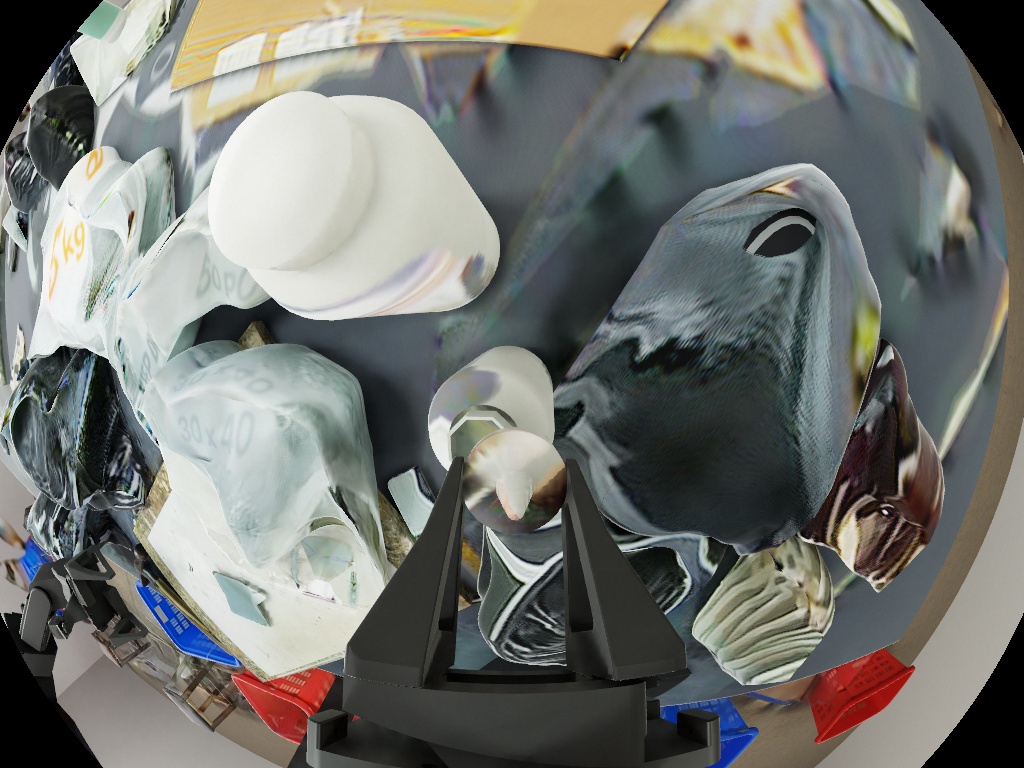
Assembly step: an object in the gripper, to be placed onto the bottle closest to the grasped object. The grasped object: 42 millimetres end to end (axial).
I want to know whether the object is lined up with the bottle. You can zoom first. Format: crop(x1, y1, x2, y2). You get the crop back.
crop(350, 300, 630, 580)
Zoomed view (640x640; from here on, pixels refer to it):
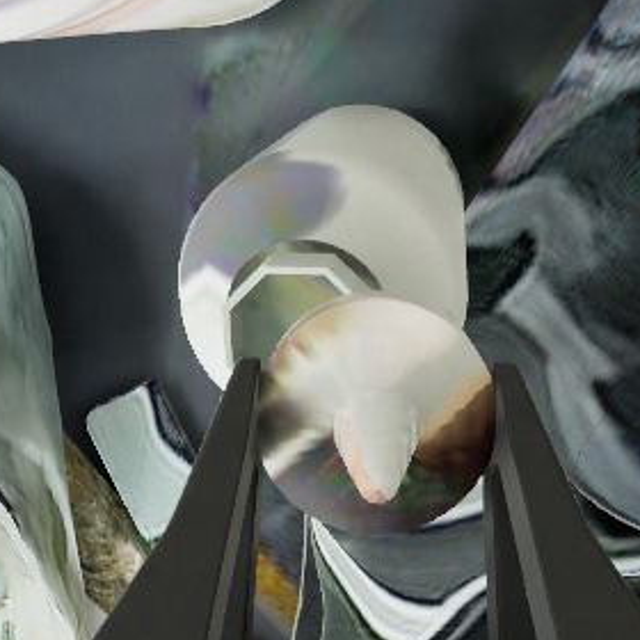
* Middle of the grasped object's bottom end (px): (375, 401)
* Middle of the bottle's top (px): (297, 340)
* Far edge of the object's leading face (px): (342, 500)
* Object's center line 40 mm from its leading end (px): (378, 483)
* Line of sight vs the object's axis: 15°
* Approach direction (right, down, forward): [0.09, -0.20, 0.98]
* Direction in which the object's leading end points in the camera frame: [0.00, -0.02, 1.00]
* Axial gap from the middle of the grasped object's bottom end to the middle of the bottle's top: 24.8 mm
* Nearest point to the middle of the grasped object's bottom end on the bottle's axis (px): (273, 393)
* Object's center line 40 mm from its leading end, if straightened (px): (349, 535)
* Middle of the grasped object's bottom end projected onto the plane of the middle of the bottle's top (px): (385, 346)
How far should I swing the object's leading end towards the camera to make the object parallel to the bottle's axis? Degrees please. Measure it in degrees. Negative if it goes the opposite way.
11
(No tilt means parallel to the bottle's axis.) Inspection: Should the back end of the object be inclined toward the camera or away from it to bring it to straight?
The back end should be inclined 11° away from the camera.
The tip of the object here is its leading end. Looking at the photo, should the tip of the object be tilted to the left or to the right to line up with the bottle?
To the right.
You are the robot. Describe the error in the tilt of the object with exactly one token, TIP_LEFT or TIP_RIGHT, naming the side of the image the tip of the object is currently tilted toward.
TIP_LEFT
